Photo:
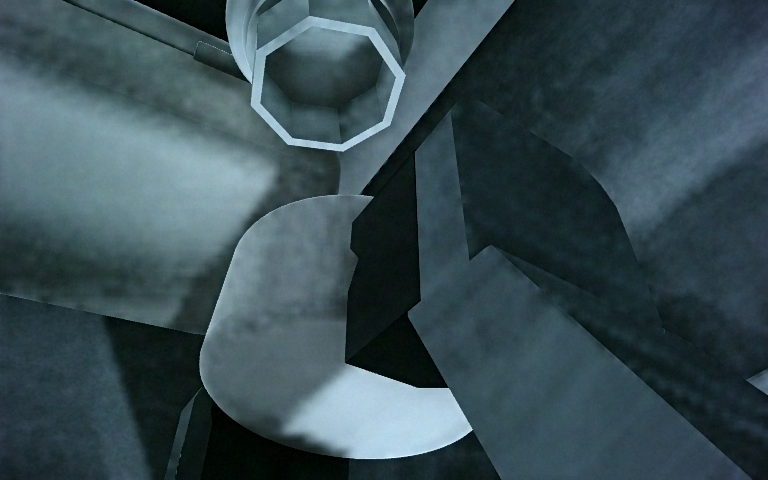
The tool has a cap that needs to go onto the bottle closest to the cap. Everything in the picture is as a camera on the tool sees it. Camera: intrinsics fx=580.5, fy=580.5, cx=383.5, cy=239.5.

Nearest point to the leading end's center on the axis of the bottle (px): (345,271)

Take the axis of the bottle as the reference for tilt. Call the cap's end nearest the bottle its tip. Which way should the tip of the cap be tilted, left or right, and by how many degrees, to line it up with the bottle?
Left, 11 degrees

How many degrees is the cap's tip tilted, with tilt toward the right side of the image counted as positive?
11°

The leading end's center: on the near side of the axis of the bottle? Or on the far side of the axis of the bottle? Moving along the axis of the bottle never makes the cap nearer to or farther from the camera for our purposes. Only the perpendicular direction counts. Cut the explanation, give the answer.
Far side

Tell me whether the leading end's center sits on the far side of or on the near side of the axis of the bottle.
Far side
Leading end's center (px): (359,288)

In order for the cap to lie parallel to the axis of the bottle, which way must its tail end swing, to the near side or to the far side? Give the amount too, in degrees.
2° to the far side
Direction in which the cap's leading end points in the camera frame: [0.07, -0.72, 0.70]
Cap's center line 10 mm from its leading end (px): (349,362)
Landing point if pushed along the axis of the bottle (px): (338,107)
